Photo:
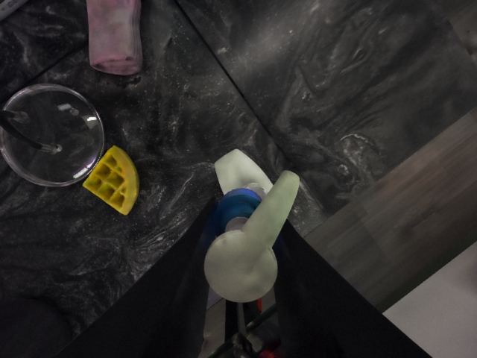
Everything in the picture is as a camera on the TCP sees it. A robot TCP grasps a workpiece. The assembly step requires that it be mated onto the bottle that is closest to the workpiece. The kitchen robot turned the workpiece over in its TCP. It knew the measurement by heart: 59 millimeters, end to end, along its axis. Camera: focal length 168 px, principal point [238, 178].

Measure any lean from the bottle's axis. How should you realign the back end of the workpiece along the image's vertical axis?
Tilt it up

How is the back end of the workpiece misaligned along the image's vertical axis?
Tilted down

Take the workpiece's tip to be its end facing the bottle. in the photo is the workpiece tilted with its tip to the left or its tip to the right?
right

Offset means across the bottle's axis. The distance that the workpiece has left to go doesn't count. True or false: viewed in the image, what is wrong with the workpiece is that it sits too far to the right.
False

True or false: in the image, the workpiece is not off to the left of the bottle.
False

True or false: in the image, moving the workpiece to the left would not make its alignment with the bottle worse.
False
